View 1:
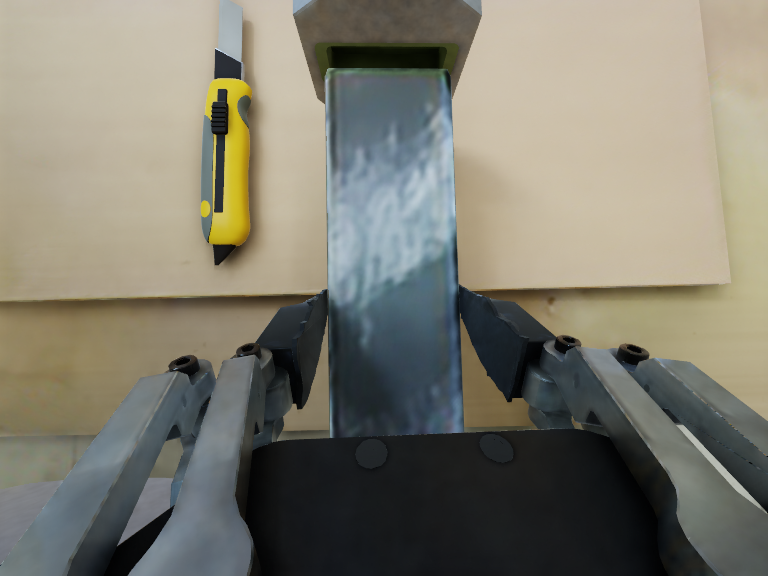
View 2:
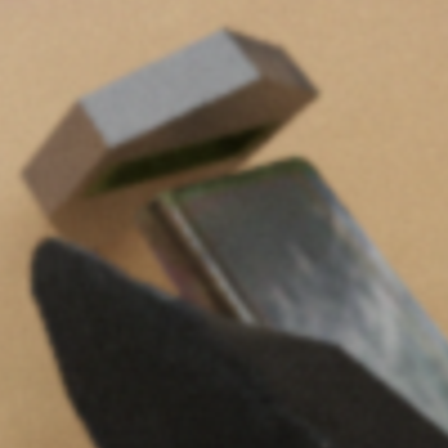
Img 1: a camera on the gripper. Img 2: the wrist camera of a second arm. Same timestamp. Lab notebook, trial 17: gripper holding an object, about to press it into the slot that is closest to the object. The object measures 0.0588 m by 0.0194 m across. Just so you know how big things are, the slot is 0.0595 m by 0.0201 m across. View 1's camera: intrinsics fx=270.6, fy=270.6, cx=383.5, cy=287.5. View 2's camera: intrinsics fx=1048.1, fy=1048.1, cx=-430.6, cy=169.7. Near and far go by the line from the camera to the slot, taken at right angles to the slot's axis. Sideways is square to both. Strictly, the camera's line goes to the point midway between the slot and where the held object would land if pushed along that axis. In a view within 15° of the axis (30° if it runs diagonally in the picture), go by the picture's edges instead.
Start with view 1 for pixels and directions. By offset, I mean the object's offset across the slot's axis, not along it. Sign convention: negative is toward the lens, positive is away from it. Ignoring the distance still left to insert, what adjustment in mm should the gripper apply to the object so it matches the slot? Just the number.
7
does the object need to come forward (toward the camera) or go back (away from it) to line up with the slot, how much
back, 7 mm
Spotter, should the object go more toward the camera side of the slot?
No
